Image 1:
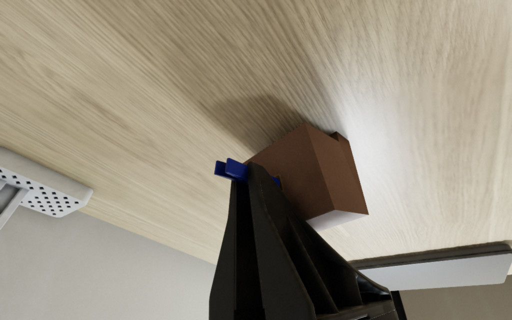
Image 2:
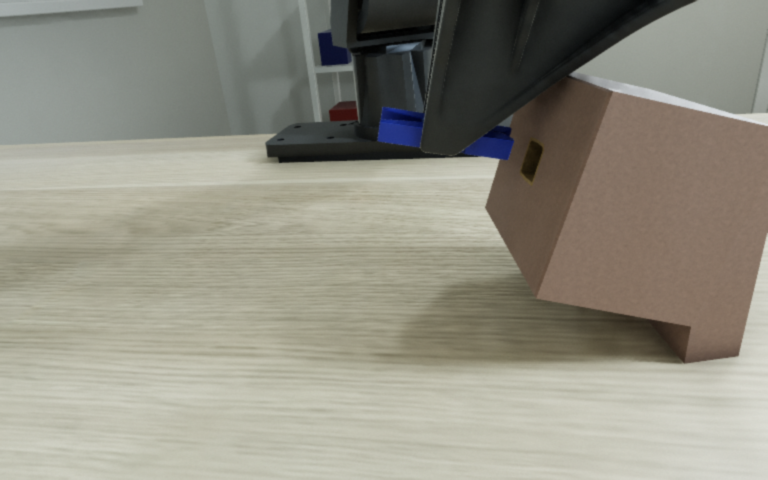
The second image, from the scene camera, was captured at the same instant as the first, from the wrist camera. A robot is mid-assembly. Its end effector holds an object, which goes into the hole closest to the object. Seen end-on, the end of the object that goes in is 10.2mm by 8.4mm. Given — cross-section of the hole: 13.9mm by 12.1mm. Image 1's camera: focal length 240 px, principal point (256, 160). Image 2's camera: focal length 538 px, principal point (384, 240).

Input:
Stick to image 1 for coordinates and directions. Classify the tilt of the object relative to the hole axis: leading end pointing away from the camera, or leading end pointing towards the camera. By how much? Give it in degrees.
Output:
1° away
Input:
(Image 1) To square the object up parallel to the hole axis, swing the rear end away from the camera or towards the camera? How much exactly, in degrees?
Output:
1° away
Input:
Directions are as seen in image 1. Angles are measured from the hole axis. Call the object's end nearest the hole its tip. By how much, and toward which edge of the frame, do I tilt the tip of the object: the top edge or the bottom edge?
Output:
5° toward the top edge
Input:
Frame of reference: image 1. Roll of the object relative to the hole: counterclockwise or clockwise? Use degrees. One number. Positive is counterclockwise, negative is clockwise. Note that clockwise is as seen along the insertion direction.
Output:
-18
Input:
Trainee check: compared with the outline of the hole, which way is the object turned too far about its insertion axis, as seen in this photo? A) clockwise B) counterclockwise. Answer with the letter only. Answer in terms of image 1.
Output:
A
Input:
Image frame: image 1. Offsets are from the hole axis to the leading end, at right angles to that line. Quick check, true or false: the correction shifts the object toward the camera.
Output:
False
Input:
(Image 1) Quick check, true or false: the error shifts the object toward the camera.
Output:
True
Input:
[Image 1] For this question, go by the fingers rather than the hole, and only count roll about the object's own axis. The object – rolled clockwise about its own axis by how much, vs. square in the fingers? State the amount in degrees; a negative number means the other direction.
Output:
15
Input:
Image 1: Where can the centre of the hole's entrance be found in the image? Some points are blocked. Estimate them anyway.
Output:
(273, 186)
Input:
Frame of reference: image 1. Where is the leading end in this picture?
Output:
(274, 185)
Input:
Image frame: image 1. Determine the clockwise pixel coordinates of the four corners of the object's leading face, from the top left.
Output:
(268, 180), (280, 179), (279, 191), (267, 192)
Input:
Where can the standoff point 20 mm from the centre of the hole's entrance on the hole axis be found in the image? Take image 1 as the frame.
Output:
(252, 182)
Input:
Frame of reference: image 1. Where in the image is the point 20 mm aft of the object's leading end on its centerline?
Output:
(253, 178)
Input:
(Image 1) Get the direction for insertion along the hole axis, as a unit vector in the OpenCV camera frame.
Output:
[0.70, 0.21, 0.68]
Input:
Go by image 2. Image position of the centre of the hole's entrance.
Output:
(531, 160)
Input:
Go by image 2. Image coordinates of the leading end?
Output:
(510, 143)
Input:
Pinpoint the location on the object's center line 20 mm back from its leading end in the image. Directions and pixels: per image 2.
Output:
(452, 134)
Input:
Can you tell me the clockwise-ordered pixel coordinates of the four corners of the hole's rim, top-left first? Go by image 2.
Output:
(531, 138), (543, 147), (531, 183), (520, 171)
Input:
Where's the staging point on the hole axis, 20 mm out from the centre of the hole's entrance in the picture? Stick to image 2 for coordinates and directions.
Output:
(473, 148)
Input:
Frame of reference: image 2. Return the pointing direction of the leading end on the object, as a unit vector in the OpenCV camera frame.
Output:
[0.99, 0.15, 0.01]
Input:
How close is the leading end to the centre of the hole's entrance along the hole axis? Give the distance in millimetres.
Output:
7 mm
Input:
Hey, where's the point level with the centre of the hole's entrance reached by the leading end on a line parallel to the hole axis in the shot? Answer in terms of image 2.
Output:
(529, 148)
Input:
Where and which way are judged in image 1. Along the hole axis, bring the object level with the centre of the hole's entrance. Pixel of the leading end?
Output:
(280, 187)
